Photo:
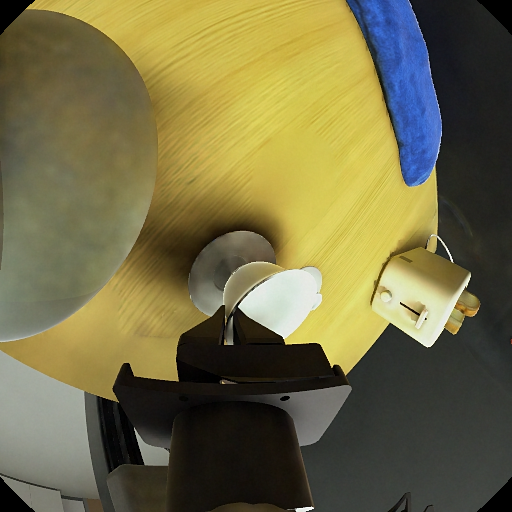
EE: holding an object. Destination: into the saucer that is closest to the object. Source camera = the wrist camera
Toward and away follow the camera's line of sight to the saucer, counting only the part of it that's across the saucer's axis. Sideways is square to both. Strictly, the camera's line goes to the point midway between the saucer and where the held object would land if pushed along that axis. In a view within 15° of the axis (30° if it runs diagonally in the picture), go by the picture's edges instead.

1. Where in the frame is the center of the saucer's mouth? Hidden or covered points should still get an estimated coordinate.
(236, 278)
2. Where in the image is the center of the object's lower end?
(244, 280)
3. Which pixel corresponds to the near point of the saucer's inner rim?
(208, 249)
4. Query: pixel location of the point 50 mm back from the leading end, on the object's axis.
(273, 314)
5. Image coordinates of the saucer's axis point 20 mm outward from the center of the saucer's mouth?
(246, 288)
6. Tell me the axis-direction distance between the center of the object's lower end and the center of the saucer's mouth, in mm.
2.8 mm
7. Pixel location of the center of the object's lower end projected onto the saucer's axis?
(237, 279)
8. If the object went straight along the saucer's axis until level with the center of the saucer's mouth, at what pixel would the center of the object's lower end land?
(243, 278)
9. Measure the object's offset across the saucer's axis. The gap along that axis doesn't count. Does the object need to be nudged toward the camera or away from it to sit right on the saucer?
Toward it
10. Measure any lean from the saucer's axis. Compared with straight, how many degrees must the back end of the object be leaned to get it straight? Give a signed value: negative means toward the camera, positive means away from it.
-4.9°
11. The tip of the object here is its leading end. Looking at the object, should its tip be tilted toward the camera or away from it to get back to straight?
away
